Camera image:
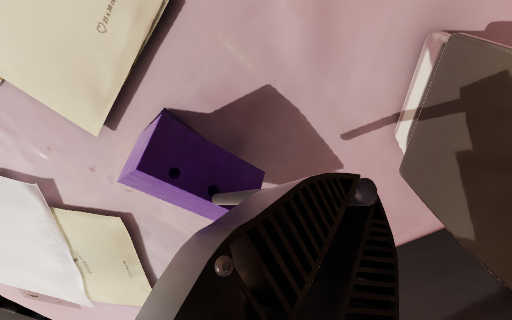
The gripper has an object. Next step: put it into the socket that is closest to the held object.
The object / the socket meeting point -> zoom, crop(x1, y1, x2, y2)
crop(180, 150, 280, 250)
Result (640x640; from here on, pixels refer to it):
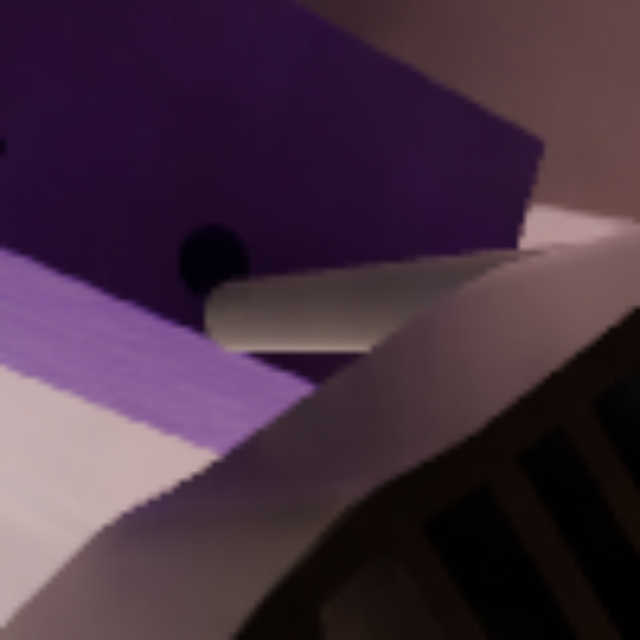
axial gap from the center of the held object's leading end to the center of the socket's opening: 1.28 cm
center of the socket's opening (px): (214, 263)

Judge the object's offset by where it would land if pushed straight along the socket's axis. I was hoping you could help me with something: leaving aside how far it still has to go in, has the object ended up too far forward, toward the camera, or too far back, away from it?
forward

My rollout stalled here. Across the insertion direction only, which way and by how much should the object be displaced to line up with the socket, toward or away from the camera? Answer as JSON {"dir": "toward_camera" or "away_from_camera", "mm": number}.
{"dir": "away_from_camera", "mm": 5.8}
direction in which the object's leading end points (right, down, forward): [-0.42, 0.14, 0.90]
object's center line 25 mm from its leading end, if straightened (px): (356, 292)
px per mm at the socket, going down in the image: 8.4
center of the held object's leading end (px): (235, 315)
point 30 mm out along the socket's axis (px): (349, 231)
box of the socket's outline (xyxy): [179, 224, 249, 303]

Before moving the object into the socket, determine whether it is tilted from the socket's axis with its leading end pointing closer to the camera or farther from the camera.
farther

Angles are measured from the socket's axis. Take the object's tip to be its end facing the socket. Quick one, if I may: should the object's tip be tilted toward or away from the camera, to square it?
Toward
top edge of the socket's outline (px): (206, 224)

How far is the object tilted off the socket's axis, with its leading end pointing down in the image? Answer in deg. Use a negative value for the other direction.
-2

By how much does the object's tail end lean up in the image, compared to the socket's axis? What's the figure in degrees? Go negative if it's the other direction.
-2
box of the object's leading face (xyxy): [201, 280, 269, 351]
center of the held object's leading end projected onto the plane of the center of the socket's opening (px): (182, 326)
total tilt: 13°
